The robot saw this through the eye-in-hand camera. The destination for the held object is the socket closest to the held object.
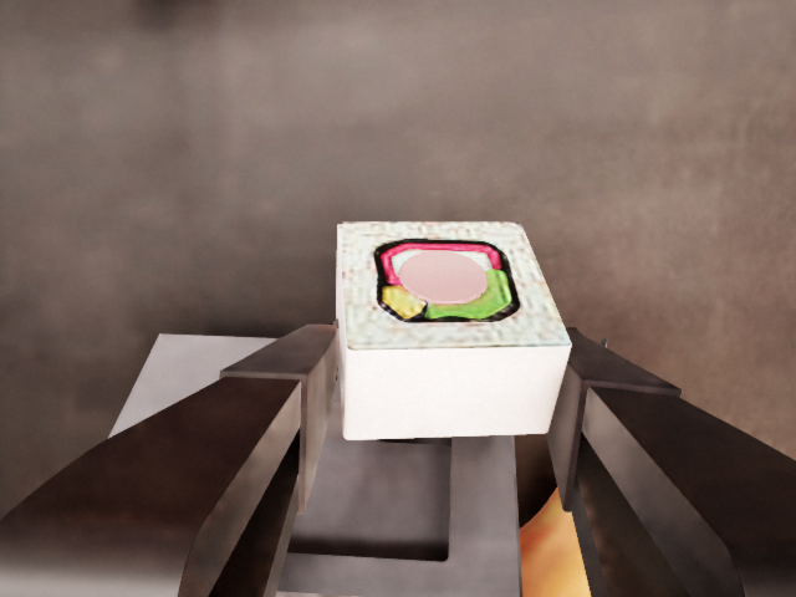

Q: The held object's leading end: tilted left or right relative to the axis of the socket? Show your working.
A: Leading end at x=433, y=366
20 mm back along its center line: x=443, y=284
If it were straight, that would be at x=434, y=284
The difference has a component of 9.3 px right
At about 5.61 px/mm, that's 9.3 / 5.61 = 1.7 mm
Its back end leans asin(1.7 / 20) = 5° that way, so its leading end points left
=> Left
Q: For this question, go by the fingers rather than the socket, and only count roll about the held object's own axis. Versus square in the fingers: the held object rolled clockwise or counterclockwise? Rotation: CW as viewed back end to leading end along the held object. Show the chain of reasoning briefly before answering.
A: Across its leading end, its midline runs from x=339, y=368 to x=524, y=364
Square in the fingers, that would run from x=339, y=358 to x=527, y=374
So it's rolled about 9° counterclockwise
=> Counterclockwise
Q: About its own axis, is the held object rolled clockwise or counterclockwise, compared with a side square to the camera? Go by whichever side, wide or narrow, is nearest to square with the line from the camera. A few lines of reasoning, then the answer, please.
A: Across its leading end, its midline runs from x=339, y=368 to x=524, y=364
Square to the camera, that would run from x=340, y=354 to x=527, y=378
So it's rolled about 13° counterclockwise
=> Counterclockwise
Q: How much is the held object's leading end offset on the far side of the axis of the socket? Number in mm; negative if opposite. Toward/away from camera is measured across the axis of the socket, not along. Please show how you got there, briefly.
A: Leading end at x=433, y=366, socket at x=358, y=472
Gap along the axis ≈ 25.9 mm
Pushed straight in, it lands at x=432, y=453
Its miss has a component of 16.1 px away from the camera
Scale that way ≈ 3.7 px/mm
Offset = 16.1 / 3.7 = 4.4 mm
=> 4.4
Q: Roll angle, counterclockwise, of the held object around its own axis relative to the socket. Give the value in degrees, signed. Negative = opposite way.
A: 10
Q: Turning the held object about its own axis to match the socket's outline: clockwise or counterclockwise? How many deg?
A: Clockwise, 10°
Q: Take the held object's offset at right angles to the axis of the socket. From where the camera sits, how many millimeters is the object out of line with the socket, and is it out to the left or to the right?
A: 15.8 mm, to the right
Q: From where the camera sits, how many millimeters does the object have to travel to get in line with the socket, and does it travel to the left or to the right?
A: 15.8 mm, to the left
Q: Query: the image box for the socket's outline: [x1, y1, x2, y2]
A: [245, 399, 452, 562]
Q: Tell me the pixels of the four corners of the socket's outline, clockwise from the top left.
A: x=285, y=399, x=452, y=407, x=448, y=562, x=245, y=550
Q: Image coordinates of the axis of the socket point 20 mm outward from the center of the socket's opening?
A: x=353, y=406
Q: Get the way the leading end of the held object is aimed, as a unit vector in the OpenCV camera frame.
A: [-0.06, 0.79, 0.61]
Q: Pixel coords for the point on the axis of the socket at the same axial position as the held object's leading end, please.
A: x=351, y=384
